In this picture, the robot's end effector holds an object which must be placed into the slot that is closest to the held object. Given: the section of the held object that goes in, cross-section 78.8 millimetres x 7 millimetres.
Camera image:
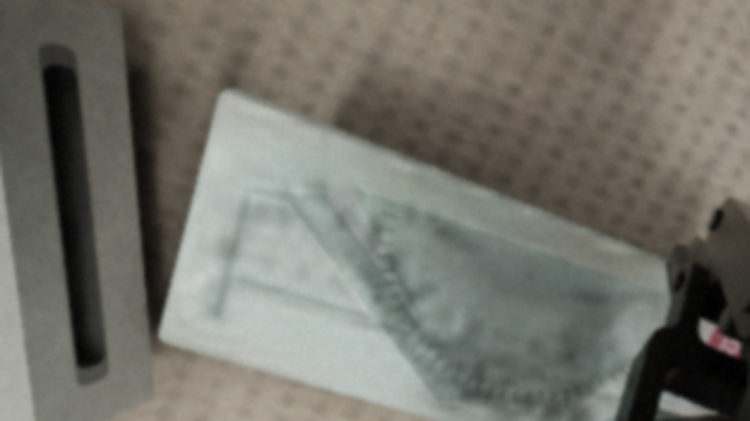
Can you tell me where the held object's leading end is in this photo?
(190, 219)
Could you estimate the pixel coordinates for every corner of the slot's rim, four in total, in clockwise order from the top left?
(41, 63), (75, 66), (106, 361), (77, 372)
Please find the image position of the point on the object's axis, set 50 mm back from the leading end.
(369, 281)
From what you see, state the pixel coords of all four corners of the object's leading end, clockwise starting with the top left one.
(217, 87), (230, 86), (166, 331), (153, 341)
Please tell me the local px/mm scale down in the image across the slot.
3.9
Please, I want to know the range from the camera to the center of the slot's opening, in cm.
20.5 cm
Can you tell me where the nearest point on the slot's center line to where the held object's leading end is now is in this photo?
(141, 231)
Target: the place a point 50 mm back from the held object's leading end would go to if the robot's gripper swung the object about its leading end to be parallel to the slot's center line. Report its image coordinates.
(354, 238)
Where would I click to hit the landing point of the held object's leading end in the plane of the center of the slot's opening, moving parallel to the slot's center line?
(129, 211)
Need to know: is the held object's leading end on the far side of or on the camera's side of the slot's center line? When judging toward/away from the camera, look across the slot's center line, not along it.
Far side
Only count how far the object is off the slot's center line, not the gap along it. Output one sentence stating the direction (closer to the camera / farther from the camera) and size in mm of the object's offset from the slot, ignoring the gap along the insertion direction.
The object is 13.4 mm farther from the camera.
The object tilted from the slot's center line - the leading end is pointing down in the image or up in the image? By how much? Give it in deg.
Up, 14°
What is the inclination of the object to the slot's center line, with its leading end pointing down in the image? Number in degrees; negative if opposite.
-14
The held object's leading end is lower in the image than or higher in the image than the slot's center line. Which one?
Higher
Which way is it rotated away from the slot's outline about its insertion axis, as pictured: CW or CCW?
CCW
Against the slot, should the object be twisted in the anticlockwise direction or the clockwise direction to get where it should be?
clockwise
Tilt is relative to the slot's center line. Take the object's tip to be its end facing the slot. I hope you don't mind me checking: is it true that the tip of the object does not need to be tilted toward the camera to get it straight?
Yes
